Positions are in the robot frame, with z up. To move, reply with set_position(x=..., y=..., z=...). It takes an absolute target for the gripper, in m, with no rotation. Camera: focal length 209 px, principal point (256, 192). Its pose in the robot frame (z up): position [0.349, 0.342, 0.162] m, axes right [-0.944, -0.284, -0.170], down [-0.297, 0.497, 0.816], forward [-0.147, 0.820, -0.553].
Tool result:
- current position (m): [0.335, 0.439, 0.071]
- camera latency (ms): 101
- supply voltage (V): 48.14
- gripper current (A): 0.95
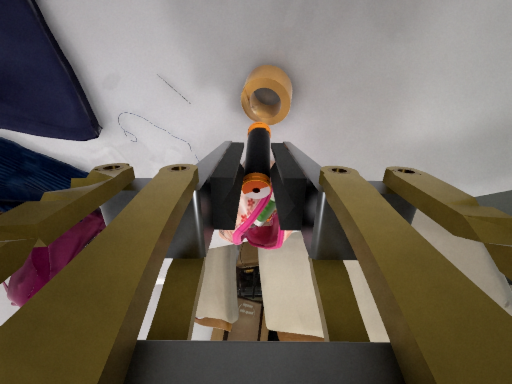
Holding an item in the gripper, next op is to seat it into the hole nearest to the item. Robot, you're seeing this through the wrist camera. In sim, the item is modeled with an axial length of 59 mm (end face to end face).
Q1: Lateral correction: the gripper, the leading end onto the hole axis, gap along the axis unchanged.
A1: set_position(x=0.336, y=0.439, z=0.071)
